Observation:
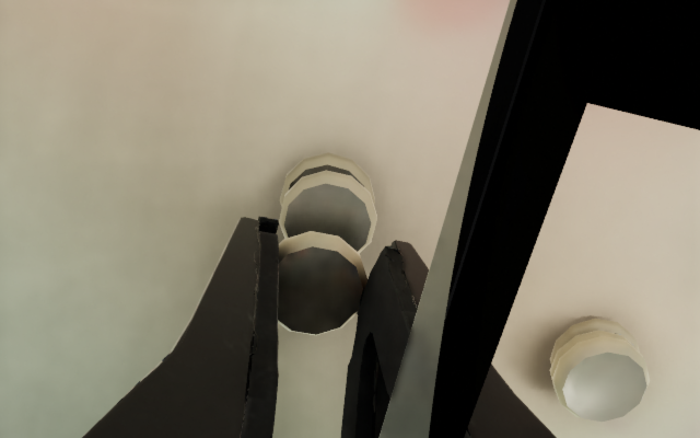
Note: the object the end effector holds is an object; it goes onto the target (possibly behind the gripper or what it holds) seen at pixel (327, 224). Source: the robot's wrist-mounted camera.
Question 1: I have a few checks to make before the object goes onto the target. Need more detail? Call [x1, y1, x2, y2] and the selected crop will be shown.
[210, 140, 450, 380]
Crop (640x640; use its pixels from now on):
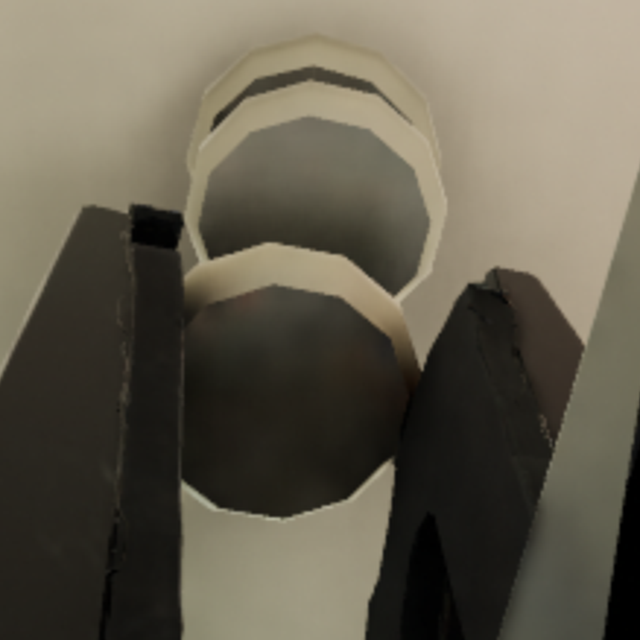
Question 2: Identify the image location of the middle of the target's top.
(314, 224)
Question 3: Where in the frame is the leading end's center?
(274, 368)
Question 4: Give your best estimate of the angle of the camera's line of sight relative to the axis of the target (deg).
23.7°
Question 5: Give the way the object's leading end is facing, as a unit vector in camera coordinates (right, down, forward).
[-0.09, -0.36, 0.93]
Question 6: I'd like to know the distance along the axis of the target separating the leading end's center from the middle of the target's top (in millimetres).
12.5 mm
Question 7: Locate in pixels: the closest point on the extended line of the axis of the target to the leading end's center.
(305, 313)
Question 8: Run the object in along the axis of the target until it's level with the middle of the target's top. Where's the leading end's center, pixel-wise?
(286, 276)
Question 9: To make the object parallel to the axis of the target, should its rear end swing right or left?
left
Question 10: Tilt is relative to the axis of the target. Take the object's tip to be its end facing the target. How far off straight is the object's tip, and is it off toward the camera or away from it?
2.4°, away from the camera
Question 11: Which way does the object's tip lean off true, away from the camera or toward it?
Away
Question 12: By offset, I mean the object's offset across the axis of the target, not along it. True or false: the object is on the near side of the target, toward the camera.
False
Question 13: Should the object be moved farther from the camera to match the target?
No
